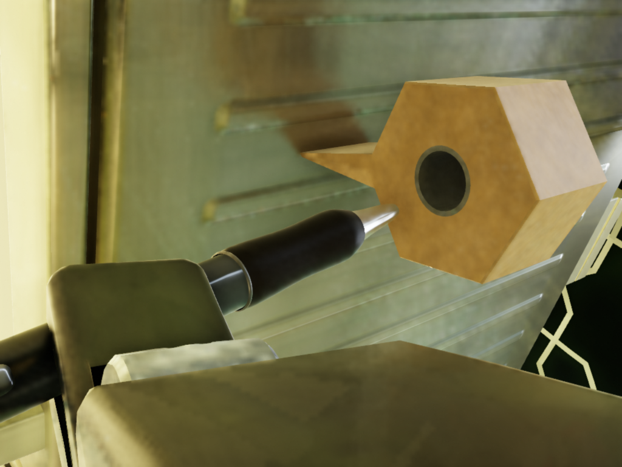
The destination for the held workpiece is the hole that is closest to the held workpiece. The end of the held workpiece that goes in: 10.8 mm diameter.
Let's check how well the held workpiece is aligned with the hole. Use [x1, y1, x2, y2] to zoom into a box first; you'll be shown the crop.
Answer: [230, 30, 510, 310]
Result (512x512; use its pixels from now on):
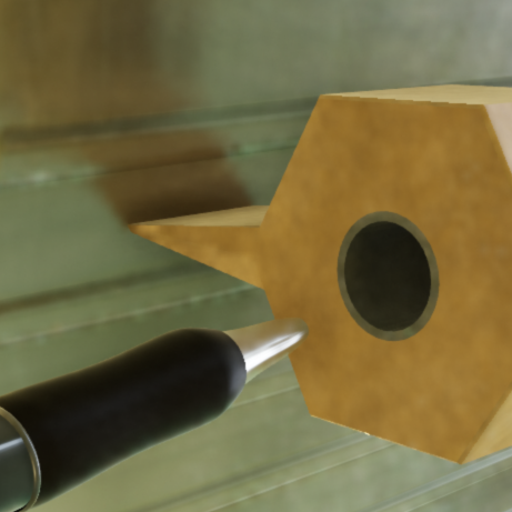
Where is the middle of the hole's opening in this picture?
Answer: [386, 276]
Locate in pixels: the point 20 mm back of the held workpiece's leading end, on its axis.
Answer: [193, 375]
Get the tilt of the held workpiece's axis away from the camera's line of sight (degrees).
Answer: 39
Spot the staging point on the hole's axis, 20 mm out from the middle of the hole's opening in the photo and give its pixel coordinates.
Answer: [275, 300]
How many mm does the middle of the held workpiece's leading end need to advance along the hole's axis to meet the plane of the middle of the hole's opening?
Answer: 17 mm
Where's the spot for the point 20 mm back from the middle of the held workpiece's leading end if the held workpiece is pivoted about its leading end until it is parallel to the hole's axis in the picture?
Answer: [173, 359]
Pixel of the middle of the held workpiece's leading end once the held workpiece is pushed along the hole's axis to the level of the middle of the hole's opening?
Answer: [391, 306]
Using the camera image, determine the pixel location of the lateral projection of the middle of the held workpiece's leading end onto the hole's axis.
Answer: [293, 296]
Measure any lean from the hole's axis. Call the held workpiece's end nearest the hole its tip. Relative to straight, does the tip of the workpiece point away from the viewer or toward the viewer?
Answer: away
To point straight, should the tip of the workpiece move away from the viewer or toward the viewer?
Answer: toward
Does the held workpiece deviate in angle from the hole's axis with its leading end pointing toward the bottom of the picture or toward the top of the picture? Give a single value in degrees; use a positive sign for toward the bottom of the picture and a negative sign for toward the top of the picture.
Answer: -6
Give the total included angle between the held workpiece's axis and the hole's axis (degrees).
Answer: 9
